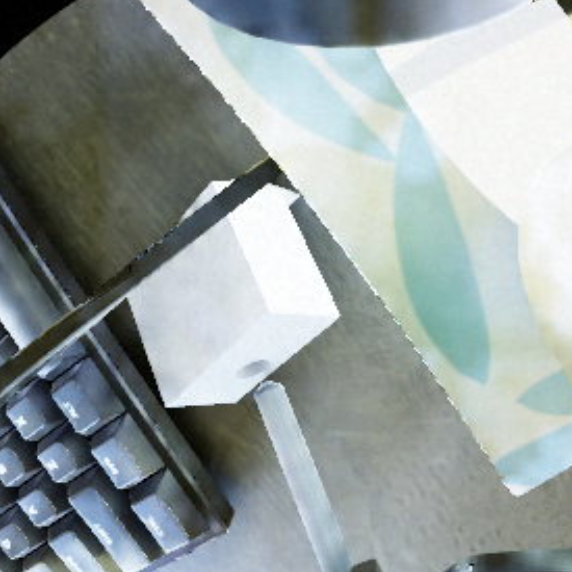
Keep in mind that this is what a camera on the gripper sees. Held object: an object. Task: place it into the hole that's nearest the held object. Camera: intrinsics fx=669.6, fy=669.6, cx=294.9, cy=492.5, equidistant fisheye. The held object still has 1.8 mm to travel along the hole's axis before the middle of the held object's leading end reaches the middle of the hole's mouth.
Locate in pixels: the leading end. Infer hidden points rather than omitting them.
(265, 383)
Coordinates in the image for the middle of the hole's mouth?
(253, 369)
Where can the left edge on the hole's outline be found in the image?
(235, 376)
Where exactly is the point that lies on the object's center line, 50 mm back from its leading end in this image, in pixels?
(329, 547)
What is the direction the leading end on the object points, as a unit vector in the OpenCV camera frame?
[-0.36, -0.92, 0.17]
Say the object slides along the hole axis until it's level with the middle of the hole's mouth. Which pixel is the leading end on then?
(262, 377)
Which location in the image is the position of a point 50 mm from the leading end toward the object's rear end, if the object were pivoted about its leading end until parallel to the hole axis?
(332, 546)
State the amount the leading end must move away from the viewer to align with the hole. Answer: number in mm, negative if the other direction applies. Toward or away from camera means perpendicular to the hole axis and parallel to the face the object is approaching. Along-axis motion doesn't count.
-9.0
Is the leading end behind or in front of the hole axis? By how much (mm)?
behind, 9.0 mm
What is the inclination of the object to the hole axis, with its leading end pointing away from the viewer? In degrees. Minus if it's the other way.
0
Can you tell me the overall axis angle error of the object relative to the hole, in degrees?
1 degree
